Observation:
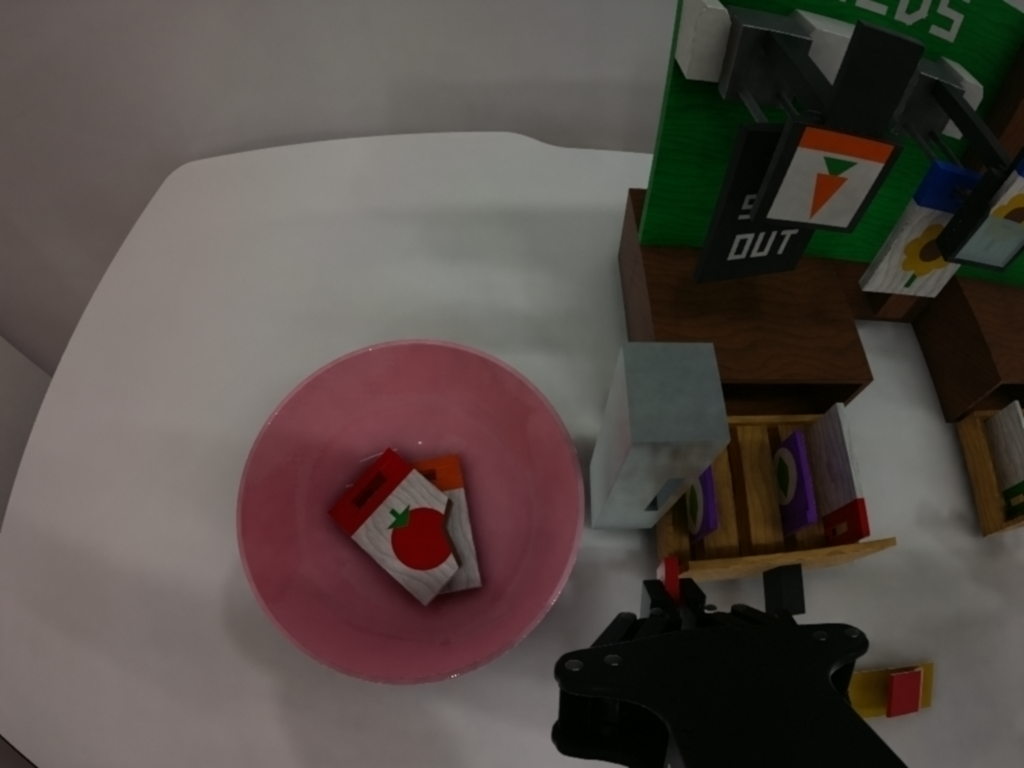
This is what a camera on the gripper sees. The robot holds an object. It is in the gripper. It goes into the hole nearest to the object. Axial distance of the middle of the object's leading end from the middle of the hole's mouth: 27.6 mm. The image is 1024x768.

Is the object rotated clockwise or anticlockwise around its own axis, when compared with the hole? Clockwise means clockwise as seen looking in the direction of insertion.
anticlockwise

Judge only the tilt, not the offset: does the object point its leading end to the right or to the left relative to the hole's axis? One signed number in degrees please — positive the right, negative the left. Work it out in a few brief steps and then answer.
Leading end at (666, 563)
10 mm back along its center line: (667, 587)
If it were straight, that would be at (667, 587)
The difference has a component of 0.2 px to the left
At about 2.45 px/mm, that's 0.2 / 2.45 = 0.1 mm
Its back end leans asin(0.1 / 10) = 1° that way, so its leading end points to the right
=> 1

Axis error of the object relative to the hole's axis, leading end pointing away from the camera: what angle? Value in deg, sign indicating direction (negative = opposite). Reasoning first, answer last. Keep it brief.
If it were straight, the object would be seen about 83° from end-on
It's seen about 84° from end-on
Its back end leans 84 - 83 = 1° further from the camera, so its leading end points nearer to the camera
=> -1

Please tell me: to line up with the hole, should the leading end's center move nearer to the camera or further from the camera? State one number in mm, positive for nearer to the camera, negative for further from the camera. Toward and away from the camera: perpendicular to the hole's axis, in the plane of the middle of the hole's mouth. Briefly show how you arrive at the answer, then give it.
Leading end at (666, 563), hole at (662, 496)
Gap along the axis ≈ 27.6 mm
Pushed straight in, it lands at (661, 499)
Its miss has a component of 2.8 px further from the camera
Scale that way ≈ 0.6 px/mm
Offset = 2.8 / 0.6 = 4.7 mm
=> 4.7
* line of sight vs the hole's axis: 75°
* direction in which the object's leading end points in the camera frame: [0.03, -0.89, 0.45]
